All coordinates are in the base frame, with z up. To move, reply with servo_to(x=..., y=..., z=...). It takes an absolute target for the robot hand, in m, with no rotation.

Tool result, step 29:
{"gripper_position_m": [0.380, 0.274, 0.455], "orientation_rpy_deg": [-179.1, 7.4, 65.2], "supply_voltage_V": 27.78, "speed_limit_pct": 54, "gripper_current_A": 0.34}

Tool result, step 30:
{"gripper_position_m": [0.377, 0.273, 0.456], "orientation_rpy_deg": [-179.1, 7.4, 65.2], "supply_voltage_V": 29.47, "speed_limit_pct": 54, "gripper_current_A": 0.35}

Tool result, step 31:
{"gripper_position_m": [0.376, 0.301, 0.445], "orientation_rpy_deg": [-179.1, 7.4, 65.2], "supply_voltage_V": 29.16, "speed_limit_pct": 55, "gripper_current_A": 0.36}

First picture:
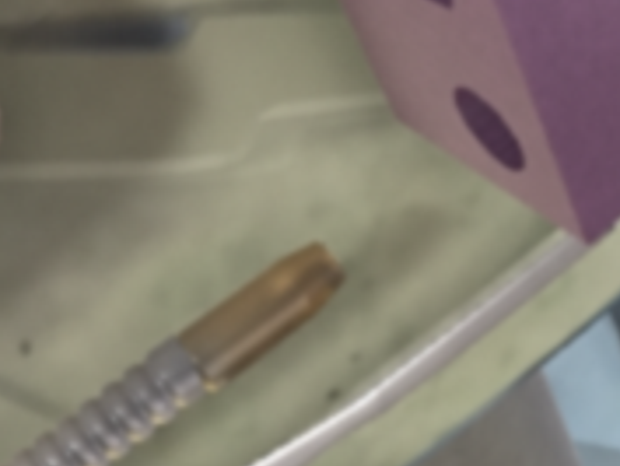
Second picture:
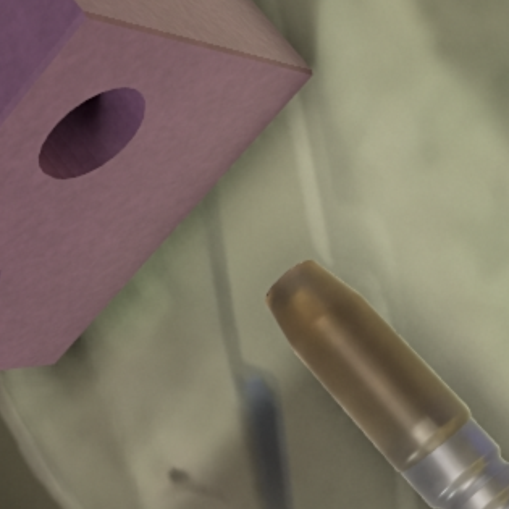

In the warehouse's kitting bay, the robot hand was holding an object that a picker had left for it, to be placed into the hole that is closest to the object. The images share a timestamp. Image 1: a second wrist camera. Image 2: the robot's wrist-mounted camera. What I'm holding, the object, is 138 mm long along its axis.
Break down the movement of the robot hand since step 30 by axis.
[-0.001, 0.028, -0.011]
